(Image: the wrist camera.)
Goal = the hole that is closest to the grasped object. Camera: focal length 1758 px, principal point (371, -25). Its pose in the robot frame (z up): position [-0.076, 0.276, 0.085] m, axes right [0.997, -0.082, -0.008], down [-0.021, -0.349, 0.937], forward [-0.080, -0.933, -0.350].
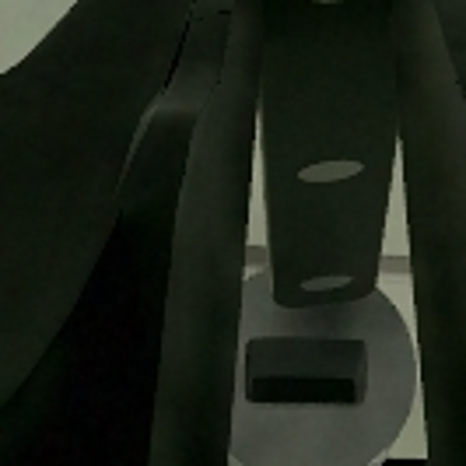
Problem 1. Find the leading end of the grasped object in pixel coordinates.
(321, 286)
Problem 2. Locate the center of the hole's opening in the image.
(306, 370)
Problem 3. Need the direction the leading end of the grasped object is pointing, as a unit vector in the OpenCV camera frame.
[-0.04, 0.40, 0.91]
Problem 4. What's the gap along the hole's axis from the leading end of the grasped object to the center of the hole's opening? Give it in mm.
Unclear from nearly end-on: roughly 0 to 21 mm. A side view would help.
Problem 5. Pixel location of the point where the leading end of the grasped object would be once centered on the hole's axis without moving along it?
(306, 369)
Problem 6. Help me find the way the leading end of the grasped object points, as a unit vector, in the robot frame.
[-0.12, -0.99, 0.06]
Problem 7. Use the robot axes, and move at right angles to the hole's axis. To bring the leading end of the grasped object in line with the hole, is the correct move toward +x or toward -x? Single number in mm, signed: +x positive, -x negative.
-2
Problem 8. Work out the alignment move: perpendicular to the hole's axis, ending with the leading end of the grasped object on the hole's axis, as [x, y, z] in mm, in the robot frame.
[-1.8, 0.2, 10.6]
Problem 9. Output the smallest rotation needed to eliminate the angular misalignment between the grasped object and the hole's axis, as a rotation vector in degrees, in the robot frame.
[3, 0, -1]
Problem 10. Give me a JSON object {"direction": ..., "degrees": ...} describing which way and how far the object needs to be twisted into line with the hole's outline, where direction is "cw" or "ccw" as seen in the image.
{"direction": "cw", "degrees": 9}
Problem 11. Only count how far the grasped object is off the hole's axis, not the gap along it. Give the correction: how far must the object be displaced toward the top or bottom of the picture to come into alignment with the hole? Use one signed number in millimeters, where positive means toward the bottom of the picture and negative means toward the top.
+11 mm
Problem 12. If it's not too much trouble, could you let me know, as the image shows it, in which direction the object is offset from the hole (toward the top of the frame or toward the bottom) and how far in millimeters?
Toward the top of the frame, 11 mm
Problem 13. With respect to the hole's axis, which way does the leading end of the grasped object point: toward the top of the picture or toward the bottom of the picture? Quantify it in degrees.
down, 3°
